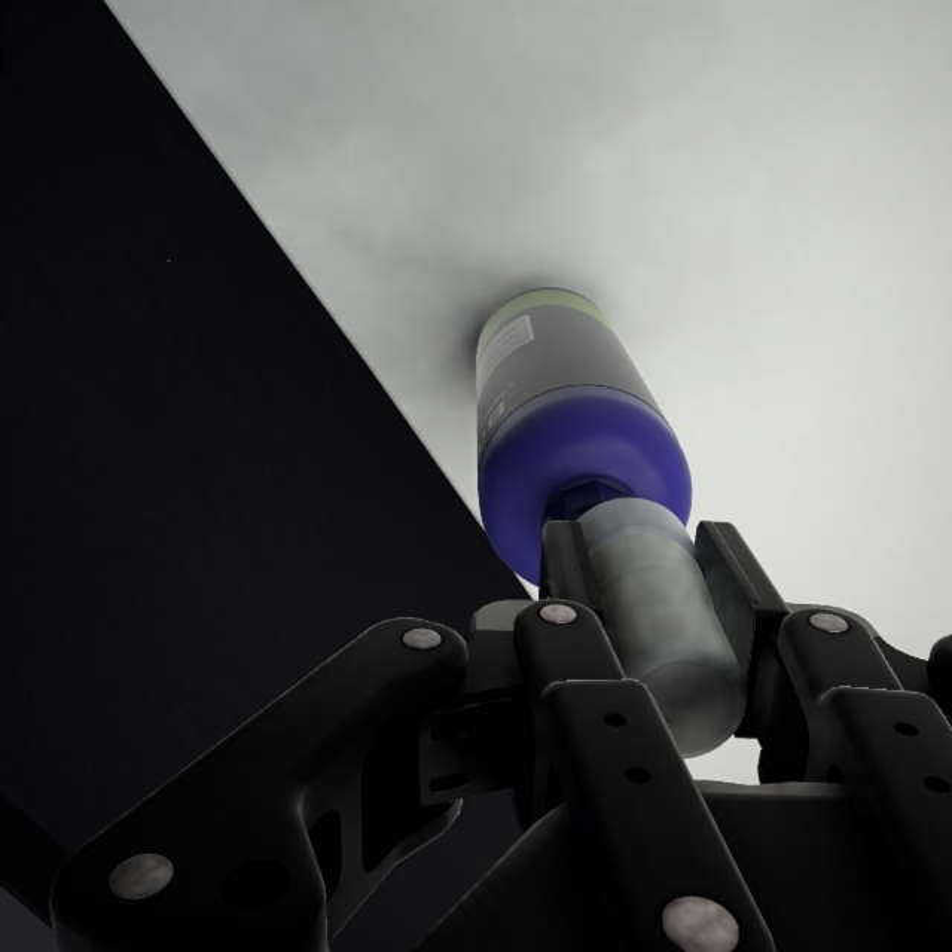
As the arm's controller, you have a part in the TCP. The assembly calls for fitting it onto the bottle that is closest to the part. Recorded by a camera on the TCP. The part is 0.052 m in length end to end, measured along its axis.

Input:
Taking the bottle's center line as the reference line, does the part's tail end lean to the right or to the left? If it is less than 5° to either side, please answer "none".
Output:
none
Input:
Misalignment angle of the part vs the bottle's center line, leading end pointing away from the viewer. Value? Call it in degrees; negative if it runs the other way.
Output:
3
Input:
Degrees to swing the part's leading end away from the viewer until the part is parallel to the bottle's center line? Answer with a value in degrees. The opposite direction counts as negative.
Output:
-3
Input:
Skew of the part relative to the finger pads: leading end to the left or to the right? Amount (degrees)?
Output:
0°
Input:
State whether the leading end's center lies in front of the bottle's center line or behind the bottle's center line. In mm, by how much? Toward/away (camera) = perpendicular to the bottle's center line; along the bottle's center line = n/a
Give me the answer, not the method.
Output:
In front, 3 mm
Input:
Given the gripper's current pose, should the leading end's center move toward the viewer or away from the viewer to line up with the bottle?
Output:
Away
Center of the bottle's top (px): (597, 543)
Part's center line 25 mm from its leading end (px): (648, 619)
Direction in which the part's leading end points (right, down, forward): [0.00, -0.32, 0.95]
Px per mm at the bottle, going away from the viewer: 4.3
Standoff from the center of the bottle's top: 15 mm
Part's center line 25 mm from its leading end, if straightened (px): (647, 627)
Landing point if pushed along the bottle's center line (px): (614, 523)
